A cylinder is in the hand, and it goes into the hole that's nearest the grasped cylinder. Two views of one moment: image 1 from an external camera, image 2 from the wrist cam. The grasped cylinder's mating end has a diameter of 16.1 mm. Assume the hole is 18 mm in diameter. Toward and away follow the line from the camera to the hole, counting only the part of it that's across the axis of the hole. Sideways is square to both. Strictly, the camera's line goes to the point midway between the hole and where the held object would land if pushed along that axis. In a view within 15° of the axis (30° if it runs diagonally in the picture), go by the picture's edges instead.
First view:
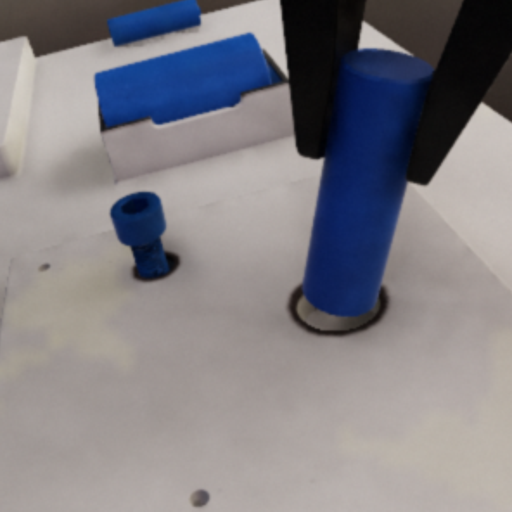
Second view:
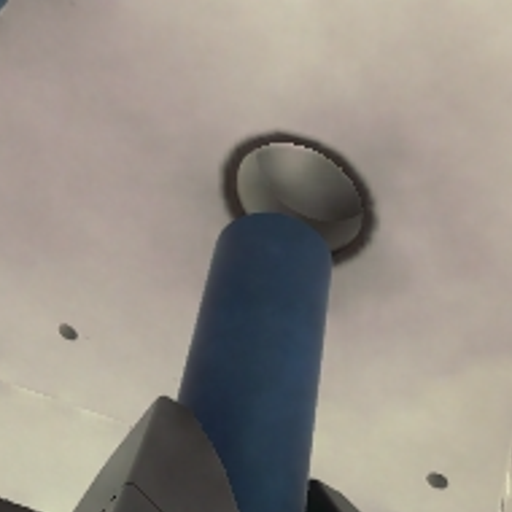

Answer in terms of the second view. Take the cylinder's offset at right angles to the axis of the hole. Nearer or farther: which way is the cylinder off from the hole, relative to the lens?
Farther
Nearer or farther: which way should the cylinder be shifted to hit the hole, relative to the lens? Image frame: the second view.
Nearer
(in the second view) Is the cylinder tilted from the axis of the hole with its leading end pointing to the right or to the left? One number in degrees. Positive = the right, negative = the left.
-14
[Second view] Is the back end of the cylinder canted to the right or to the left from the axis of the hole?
Right
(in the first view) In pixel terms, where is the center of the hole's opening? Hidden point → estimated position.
(337, 301)
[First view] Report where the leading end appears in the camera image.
(339, 293)
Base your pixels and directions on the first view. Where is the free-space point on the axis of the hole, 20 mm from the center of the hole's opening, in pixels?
(328, 226)
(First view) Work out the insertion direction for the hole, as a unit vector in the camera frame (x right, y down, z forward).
[0.20, 0.81, 0.55]
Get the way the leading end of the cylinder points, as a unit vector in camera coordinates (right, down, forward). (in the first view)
[-0.06, 0.82, 0.57]
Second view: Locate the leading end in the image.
(273, 256)
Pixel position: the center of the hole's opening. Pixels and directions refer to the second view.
(296, 202)
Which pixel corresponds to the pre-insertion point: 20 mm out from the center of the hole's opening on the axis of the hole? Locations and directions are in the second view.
(235, 302)
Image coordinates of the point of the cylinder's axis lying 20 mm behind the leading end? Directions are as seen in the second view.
(251, 379)
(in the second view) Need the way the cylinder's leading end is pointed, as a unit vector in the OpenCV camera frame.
[0.08, -0.56, 0.83]
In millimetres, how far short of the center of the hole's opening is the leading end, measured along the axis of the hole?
6 mm
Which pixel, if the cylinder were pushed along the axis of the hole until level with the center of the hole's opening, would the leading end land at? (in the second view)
(290, 227)
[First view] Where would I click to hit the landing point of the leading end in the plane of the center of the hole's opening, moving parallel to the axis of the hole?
(341, 315)
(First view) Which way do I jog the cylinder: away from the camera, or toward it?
away
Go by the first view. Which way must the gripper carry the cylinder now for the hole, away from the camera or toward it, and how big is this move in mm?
Away from the camera, 5 mm.
